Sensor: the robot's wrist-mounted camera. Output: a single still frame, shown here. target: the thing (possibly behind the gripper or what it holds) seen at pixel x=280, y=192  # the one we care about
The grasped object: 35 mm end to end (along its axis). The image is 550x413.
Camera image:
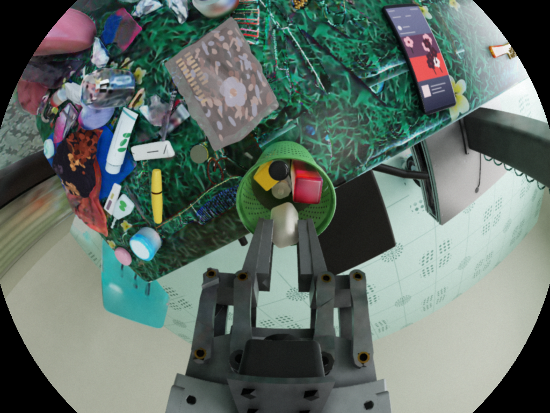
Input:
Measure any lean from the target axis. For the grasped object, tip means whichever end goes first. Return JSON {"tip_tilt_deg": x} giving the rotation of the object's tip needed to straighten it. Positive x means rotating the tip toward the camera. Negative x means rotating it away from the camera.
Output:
{"tip_tilt_deg": -13}

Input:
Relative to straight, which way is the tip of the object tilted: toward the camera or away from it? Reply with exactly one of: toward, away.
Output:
toward

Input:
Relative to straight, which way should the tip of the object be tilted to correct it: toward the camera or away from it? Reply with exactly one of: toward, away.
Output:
away

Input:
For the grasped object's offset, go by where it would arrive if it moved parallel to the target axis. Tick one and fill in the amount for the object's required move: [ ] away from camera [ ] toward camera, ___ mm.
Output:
Toward camera, 3.8 mm

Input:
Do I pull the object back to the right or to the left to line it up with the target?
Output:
left

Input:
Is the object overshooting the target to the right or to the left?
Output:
right
